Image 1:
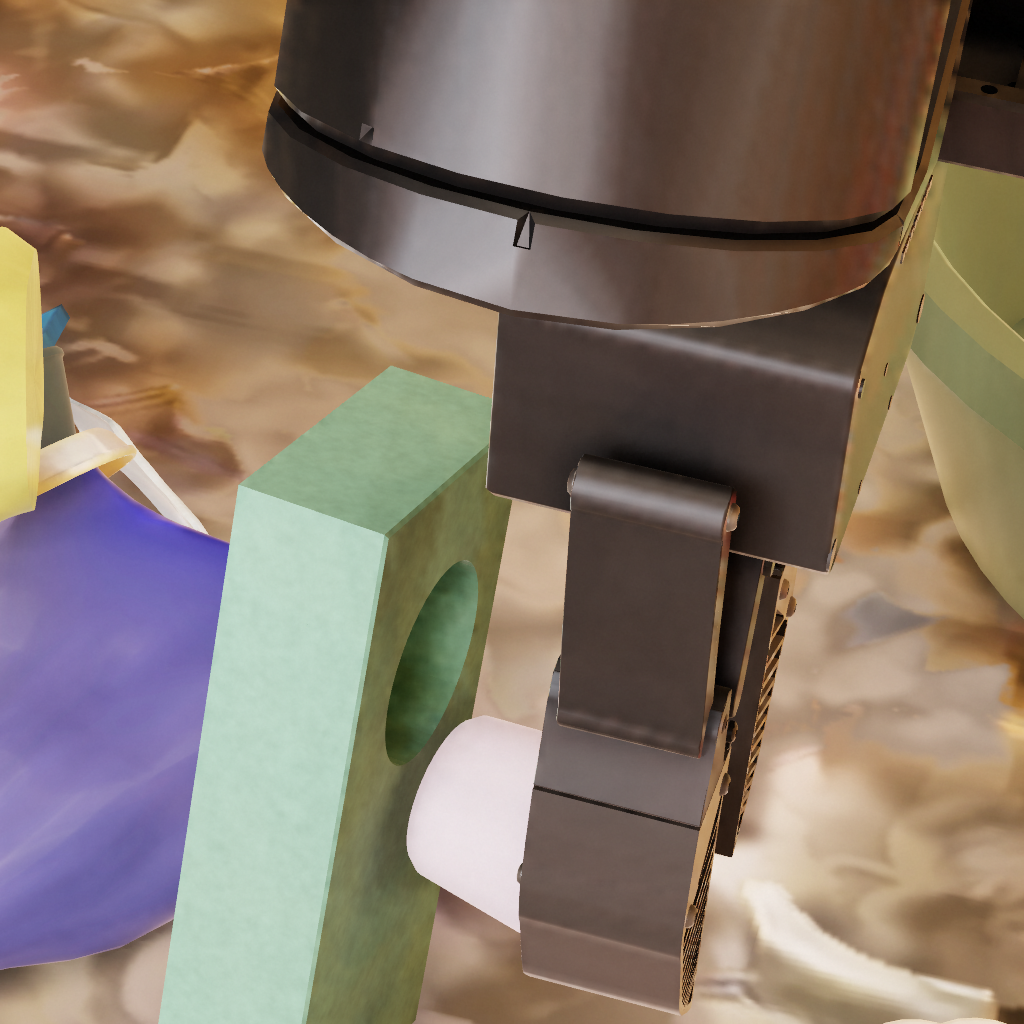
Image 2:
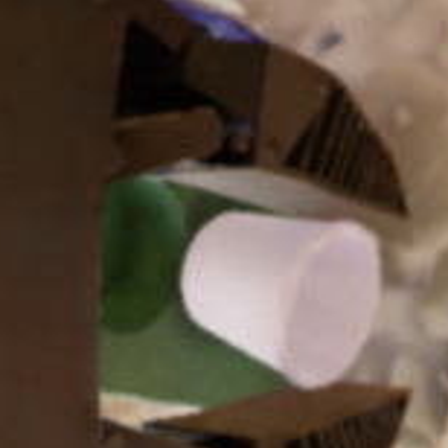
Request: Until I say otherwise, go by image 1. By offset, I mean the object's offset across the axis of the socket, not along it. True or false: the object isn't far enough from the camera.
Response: False
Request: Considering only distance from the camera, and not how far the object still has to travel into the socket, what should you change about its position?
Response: Move it closer to the camera
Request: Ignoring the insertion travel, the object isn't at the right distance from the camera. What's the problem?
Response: It's too far from the camera.
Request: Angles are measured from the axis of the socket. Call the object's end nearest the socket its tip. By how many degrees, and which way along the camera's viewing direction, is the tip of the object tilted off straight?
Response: 4° away from the camera
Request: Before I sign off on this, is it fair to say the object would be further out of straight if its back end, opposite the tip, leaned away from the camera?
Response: No
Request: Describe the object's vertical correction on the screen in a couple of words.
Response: Move it up
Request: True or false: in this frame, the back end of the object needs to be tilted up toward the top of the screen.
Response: True
